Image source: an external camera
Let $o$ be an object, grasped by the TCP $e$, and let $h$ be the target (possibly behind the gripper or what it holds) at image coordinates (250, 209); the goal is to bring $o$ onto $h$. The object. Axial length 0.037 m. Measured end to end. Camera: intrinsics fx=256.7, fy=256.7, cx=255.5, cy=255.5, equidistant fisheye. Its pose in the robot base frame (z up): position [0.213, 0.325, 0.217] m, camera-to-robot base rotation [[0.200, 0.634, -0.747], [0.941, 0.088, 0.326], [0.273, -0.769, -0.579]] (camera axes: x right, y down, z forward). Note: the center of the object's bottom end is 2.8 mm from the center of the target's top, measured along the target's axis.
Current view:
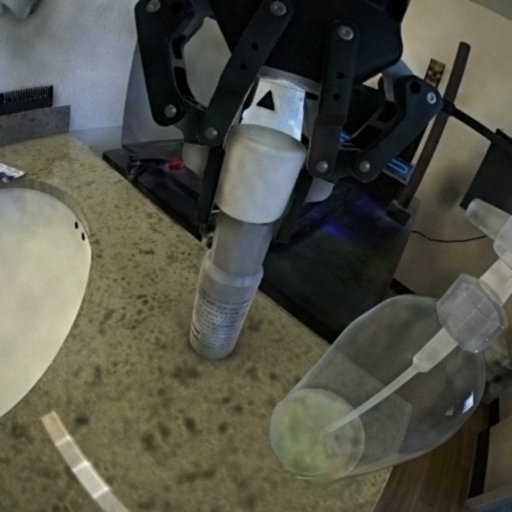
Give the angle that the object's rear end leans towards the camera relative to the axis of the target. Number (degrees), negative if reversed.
8
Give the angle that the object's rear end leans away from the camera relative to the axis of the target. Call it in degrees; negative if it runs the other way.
-8
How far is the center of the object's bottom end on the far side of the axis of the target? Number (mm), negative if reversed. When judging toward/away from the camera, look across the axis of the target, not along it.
0.3
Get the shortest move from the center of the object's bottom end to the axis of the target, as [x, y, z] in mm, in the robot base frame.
[0.9, 1.9, 0.0]
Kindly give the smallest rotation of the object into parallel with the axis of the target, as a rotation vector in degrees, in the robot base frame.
[-2, -7, 0]
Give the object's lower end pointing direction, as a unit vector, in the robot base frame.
[-0.13, 0.04, -0.99]
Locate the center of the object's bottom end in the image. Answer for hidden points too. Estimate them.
(247, 203)
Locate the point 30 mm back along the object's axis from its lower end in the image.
(264, 148)
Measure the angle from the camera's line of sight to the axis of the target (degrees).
64 degrees
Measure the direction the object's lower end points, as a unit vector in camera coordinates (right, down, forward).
[-0.26, 0.69, 0.68]
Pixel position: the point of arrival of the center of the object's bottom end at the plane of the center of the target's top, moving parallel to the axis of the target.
(246, 208)
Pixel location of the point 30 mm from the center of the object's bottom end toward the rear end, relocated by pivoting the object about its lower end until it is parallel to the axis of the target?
(265, 146)
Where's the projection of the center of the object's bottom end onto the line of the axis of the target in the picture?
(251, 204)
